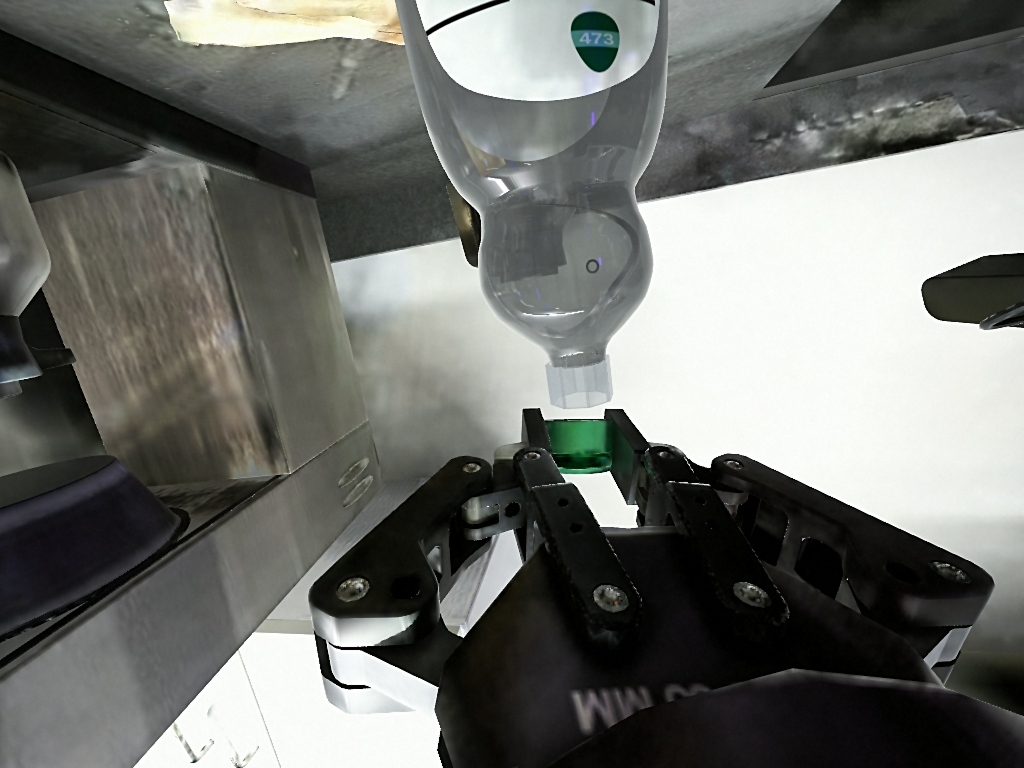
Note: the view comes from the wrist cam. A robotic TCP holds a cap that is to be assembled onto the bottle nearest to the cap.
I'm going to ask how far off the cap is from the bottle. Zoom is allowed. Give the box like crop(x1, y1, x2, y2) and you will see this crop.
crop(490, 340, 630, 480)
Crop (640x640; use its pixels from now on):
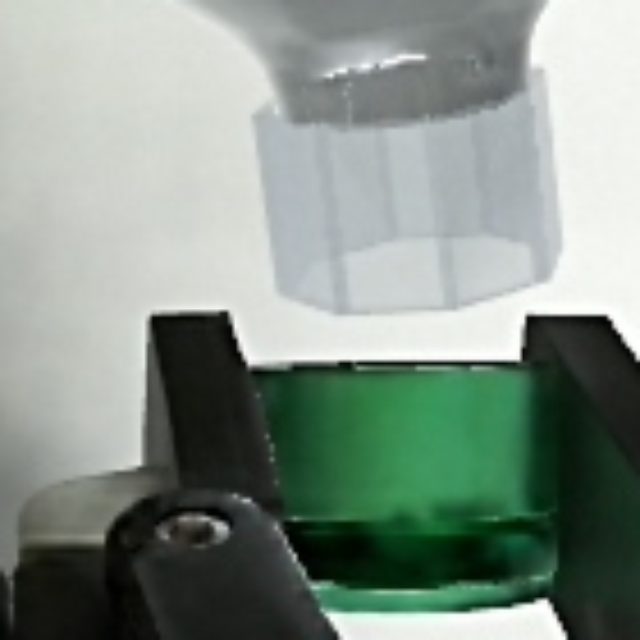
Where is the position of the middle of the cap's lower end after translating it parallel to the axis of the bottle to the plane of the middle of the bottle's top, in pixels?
[370, 276]
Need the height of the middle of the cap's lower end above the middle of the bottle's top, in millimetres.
8.1 mm
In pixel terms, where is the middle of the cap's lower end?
[381, 363]
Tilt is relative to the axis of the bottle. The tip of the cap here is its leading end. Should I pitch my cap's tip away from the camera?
No.
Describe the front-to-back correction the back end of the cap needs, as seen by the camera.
Leaning away from the camera
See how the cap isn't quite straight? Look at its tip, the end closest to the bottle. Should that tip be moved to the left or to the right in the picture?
Left
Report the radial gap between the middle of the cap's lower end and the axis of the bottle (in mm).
4.4 mm
